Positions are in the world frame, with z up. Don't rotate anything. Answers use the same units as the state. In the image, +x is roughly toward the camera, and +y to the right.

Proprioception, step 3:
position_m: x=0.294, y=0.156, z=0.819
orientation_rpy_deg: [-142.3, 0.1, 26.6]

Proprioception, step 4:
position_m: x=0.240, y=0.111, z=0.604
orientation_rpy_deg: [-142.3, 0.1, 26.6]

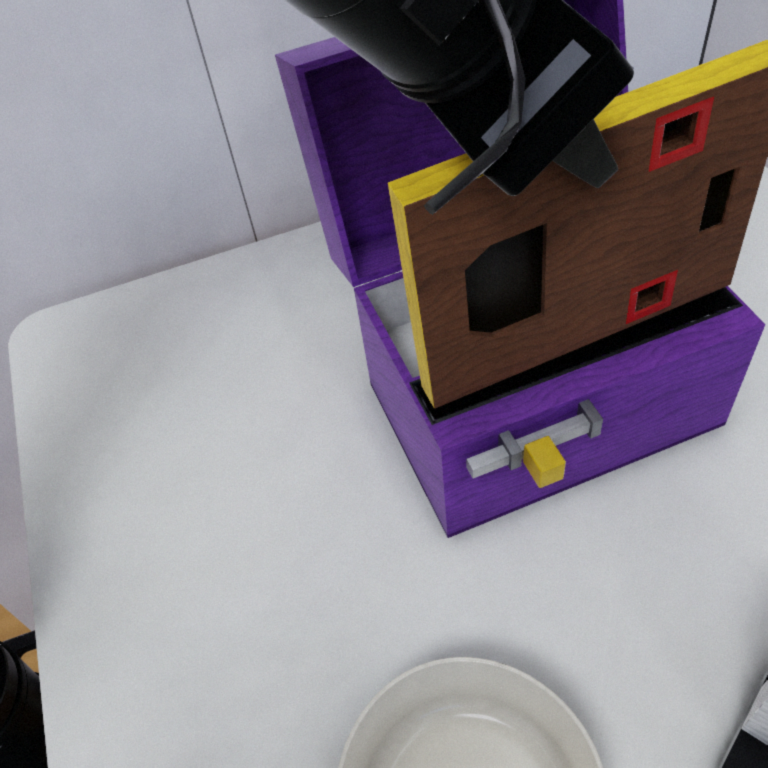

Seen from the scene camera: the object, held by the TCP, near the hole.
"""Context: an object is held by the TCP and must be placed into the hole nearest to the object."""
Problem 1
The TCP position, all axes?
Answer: x=0.240, y=0.111, z=0.604
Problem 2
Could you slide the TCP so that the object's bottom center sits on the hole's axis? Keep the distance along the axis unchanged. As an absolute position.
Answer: x=0.235, y=0.112, z=0.604
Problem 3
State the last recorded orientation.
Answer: [-142.3, 0.1, 26.6]
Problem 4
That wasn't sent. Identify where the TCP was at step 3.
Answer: x=0.294, y=0.156, z=0.819
